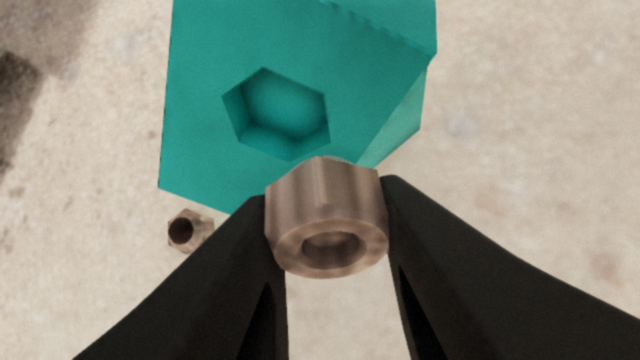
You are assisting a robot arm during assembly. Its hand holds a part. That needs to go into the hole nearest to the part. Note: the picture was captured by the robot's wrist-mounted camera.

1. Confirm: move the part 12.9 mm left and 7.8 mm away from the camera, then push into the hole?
No. Swing the part's rear end 14° left and 5° away from the camera, pivoting on its leading end. Then make that move, and slide it straight in.

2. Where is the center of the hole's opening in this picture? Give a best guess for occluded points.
[277, 120]

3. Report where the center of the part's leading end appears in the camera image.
[323, 180]

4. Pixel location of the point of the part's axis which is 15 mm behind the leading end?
[330, 249]

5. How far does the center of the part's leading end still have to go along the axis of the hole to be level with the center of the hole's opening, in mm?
20.1 mm

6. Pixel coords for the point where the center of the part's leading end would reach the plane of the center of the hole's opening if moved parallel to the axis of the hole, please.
[339, 113]
